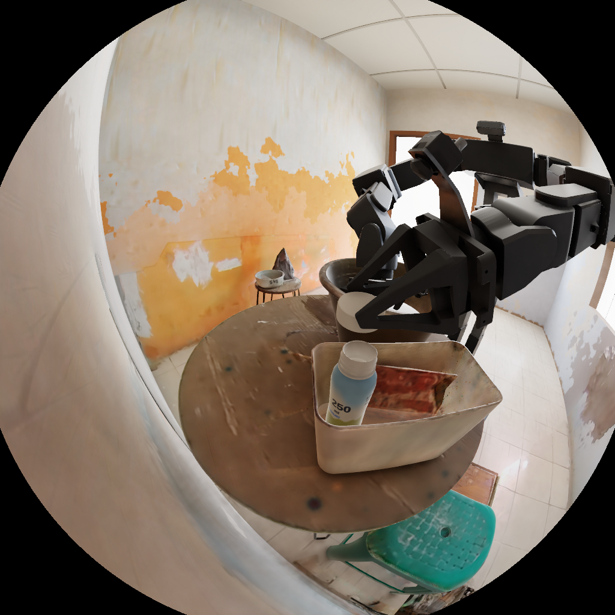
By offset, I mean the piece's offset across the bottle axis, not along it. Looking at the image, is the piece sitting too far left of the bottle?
Yes
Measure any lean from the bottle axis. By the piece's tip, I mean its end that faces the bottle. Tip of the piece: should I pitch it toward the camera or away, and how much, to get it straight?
Toward, 7°
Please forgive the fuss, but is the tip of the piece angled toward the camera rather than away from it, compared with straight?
No
